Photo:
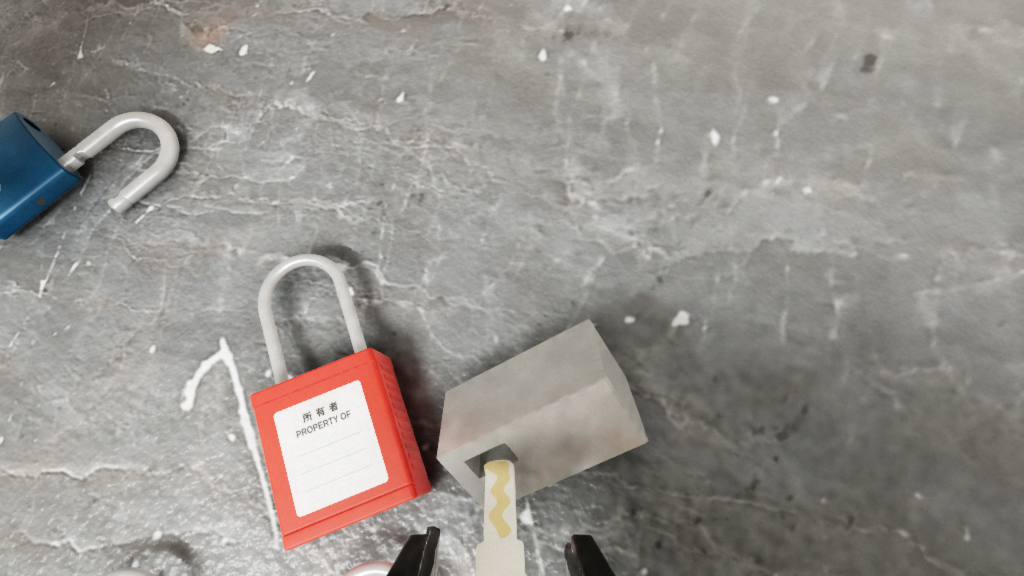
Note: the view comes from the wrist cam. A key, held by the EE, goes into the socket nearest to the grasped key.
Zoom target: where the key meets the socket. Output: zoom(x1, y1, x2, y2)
zoom(380, 376, 580, 576)
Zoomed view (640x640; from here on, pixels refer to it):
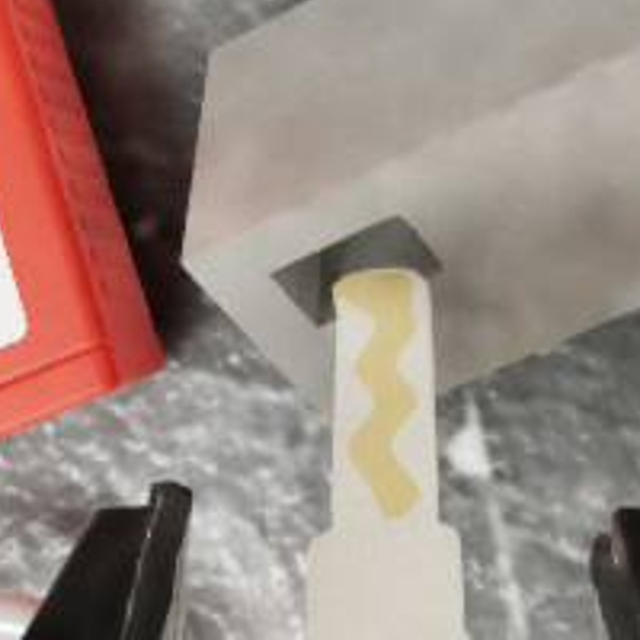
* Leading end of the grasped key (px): (380, 278)
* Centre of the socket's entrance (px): (357, 271)
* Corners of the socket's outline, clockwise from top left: (267, 274), (399, 212), (447, 269), (317, 328)
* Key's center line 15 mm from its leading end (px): (381, 441)
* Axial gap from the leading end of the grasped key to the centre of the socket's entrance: 0.0013 m
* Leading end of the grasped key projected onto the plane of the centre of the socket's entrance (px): (380, 265)
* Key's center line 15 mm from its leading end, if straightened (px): (381, 446)
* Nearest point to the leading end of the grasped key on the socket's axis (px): (357, 284)
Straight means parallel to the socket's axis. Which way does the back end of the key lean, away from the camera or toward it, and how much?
Toward the camera, 2 degrees.
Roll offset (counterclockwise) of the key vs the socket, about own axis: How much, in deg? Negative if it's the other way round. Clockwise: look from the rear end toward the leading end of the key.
-27
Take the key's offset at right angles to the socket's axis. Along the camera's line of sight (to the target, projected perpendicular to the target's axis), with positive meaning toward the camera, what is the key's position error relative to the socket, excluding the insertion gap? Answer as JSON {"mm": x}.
{"mm": 0.7}
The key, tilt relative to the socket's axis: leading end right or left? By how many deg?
0°
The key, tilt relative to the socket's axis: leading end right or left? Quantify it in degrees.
0°
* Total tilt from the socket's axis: 2°
